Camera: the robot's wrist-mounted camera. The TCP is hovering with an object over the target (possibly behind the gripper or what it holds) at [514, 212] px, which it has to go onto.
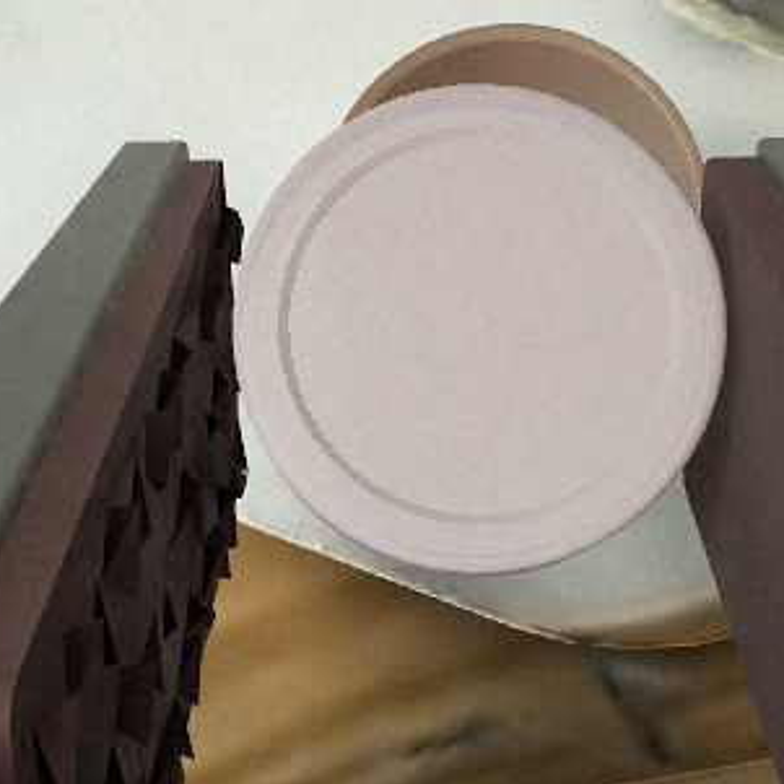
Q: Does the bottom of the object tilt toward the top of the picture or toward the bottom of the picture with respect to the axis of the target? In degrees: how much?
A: 0°
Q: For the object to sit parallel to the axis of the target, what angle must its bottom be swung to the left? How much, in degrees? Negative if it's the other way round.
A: 0
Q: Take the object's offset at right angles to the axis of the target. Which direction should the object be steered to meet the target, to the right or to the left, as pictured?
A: It should be steered to the right.
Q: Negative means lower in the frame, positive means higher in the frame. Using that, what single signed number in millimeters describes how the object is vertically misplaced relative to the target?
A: -8.1 mm
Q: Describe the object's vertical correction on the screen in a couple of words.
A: Move it up
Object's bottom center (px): (474,341)
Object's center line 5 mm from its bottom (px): (479,325)
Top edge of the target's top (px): (513,18)
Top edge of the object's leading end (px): (473,111)
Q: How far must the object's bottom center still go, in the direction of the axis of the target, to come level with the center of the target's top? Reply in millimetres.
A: Hard to tell from nearly end-on: probably 3 to 14 mm. A look from the side would settle it.
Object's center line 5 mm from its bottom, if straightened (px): (479,325)
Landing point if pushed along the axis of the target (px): (469,360)
